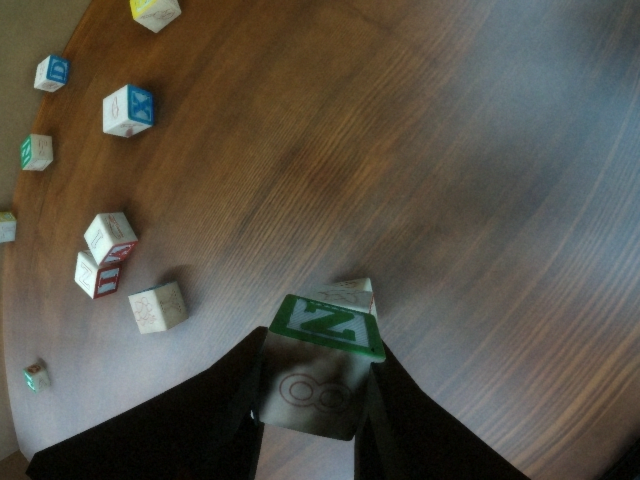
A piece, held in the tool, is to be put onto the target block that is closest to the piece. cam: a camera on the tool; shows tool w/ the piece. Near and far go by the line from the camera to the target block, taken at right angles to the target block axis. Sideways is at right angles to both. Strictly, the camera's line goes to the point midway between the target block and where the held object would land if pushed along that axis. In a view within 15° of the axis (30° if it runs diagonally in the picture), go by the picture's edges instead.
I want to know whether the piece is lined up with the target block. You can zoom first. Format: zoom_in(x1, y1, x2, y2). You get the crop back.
zoom_in(200, 230, 430, 460)
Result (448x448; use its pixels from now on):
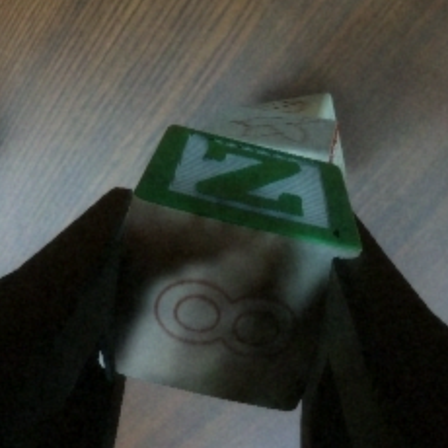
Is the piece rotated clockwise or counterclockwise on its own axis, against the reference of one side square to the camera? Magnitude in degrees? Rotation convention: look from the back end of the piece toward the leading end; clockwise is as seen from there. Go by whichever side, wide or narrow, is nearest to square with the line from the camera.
7° clockwise
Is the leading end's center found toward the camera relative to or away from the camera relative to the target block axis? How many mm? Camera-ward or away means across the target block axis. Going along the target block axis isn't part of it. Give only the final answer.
10 mm toward
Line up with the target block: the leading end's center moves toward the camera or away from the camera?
Away
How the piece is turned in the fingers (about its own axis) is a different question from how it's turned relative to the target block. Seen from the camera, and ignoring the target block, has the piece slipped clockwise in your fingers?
Yes
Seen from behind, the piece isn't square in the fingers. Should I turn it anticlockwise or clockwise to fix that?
anticlockwise
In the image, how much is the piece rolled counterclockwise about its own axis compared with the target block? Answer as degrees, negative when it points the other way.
-9
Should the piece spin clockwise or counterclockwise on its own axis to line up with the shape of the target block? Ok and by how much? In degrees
9° counterclockwise
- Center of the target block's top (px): [257, 204]
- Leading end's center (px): [234, 219]
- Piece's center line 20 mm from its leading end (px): [226, 278]
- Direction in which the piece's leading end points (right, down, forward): [0.06, -0.14, 0.99]
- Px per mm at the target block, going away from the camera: 3.9
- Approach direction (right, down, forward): [0.22, -0.11, 0.97]
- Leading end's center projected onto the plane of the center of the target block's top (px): [265, 162]
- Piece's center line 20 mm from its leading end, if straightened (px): [204, 273]
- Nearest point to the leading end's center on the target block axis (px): [225, 269]
